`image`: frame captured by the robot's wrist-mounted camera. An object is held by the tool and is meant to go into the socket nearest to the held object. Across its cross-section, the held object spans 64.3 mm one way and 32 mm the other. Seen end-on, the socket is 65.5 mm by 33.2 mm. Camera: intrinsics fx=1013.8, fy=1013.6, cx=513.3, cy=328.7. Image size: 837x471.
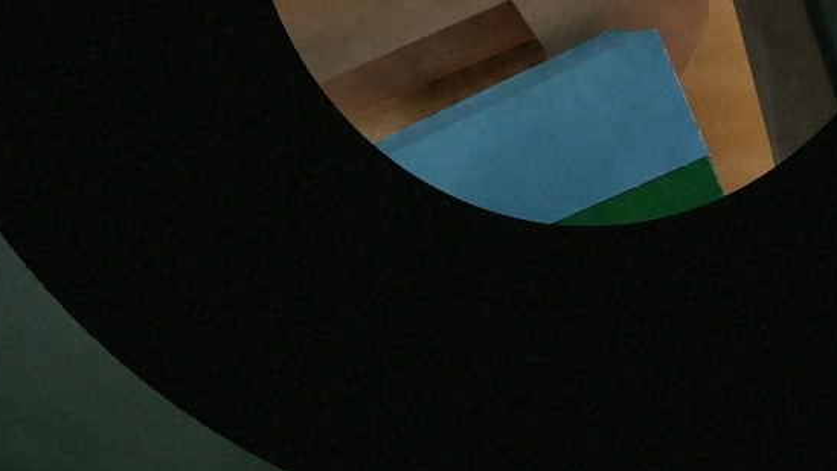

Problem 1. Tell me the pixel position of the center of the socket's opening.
(337, 139)
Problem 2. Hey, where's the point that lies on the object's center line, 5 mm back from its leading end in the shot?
(473, 186)
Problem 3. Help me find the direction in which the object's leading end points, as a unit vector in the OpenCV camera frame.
[-0.27, -0.89, 0.38]
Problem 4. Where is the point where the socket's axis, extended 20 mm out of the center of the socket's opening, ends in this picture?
(371, 267)
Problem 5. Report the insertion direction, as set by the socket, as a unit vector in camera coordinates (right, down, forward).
[-0.28, -0.94, 0.21]
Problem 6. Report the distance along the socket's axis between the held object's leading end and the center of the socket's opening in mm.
7 mm
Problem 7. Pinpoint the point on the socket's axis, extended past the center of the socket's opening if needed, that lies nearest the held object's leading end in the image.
(349, 182)
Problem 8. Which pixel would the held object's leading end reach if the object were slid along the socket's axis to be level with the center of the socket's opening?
(452, 117)
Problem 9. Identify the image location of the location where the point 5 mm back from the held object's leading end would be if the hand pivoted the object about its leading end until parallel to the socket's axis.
(473, 188)
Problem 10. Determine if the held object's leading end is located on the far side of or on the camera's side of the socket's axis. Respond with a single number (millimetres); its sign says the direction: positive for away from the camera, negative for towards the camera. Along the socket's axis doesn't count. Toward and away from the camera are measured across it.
3
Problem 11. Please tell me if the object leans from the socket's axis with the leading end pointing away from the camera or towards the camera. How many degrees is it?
10° away
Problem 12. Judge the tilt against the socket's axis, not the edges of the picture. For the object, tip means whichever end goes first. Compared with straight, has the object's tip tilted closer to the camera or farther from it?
Farther from the camera.
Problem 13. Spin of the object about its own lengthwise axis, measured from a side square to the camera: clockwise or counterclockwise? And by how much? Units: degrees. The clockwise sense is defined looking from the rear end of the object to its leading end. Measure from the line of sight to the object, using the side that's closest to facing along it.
14° counterclockwise
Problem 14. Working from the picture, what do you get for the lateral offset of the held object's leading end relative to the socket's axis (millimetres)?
17
